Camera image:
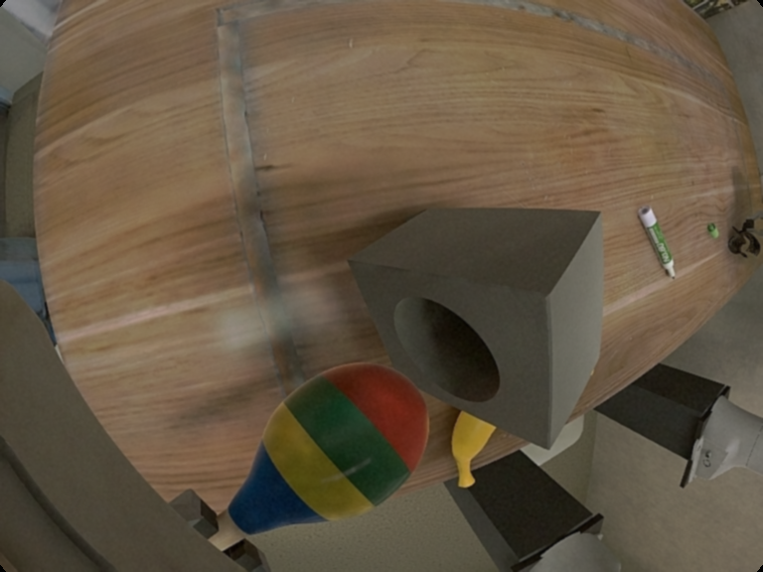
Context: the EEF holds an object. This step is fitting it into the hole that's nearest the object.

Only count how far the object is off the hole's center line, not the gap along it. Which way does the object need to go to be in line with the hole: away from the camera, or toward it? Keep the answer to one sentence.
It needs to go toward the camera.
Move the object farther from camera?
No
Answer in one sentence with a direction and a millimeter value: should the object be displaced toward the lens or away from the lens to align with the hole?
It should be displaced 3.7 mm toward the lens.
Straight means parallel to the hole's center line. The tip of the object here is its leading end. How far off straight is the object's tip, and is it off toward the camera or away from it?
4.6°, toward the camera
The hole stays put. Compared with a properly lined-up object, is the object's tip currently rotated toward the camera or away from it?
The tip is rotated 4.6° toward the camera.
